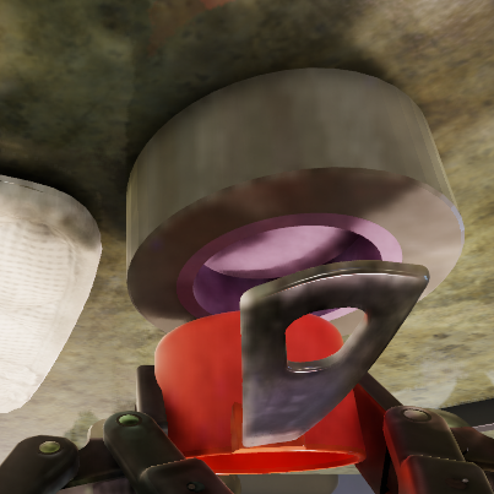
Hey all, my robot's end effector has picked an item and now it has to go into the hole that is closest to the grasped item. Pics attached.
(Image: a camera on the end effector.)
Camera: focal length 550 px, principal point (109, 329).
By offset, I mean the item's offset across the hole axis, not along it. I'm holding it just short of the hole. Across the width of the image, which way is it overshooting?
To the left.
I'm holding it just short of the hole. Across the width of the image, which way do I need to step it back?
To the right.
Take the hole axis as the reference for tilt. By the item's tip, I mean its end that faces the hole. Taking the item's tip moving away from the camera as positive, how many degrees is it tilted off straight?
-8°
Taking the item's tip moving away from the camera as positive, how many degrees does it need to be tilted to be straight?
8°
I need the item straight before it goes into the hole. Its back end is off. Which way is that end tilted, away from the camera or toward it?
Away from the camera.
